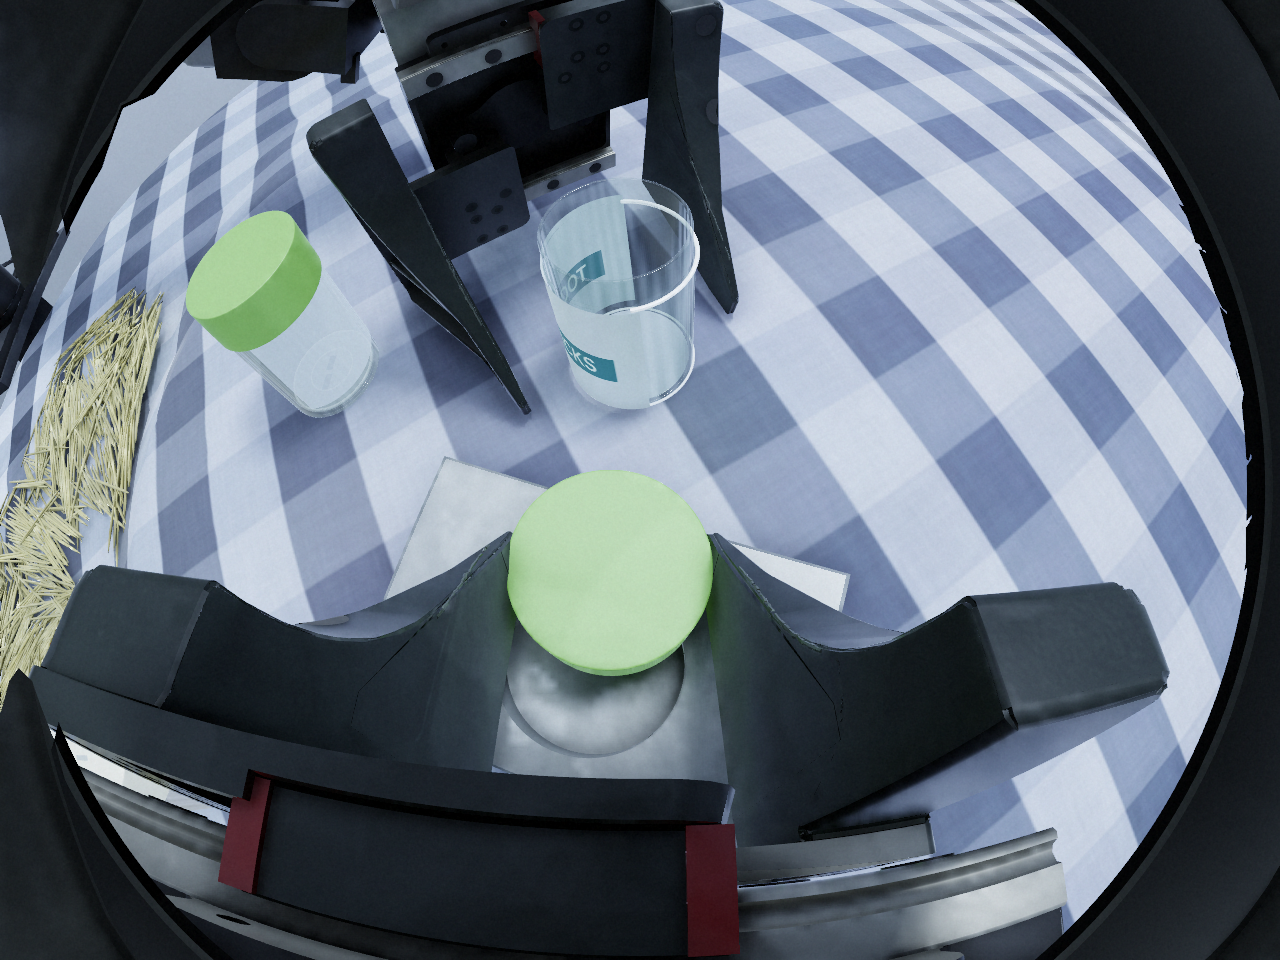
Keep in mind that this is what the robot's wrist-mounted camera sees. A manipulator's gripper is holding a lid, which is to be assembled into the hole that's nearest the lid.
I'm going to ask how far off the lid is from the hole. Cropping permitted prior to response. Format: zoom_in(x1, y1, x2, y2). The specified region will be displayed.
zoom_in(220, 290, 850, 920)
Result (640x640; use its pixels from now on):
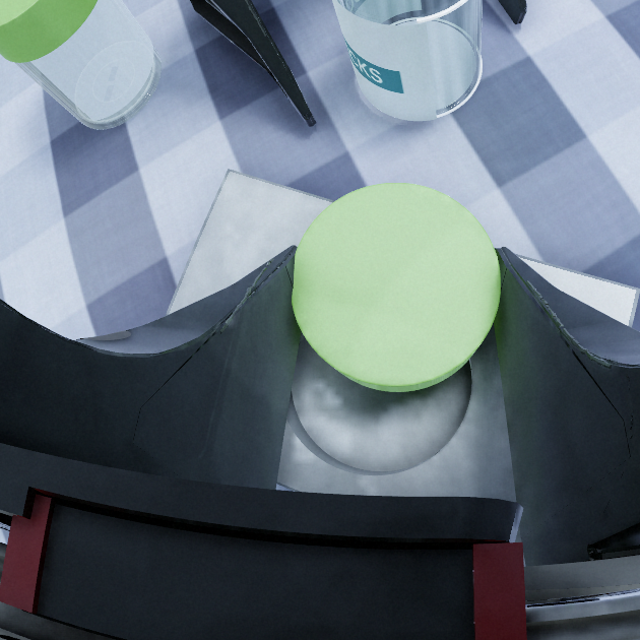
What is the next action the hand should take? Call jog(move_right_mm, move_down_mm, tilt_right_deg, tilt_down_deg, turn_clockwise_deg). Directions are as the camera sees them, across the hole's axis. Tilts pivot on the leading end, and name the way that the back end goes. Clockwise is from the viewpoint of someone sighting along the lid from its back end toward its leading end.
jog(-7.2, 20.7, -5, 1, 0)
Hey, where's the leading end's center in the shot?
(397, 299)
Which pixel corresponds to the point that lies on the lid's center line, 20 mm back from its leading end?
(395, 281)
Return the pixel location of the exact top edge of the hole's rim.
(374, 282)
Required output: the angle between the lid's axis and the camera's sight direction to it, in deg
12 degrees
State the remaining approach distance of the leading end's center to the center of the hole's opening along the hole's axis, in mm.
Hard to tell when looking along the axis: probably 0 to 12 mm. A side view would settle it.
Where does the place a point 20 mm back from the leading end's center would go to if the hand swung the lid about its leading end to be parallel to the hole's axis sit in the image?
(387, 282)
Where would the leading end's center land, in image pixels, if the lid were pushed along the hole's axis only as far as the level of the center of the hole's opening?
(399, 303)
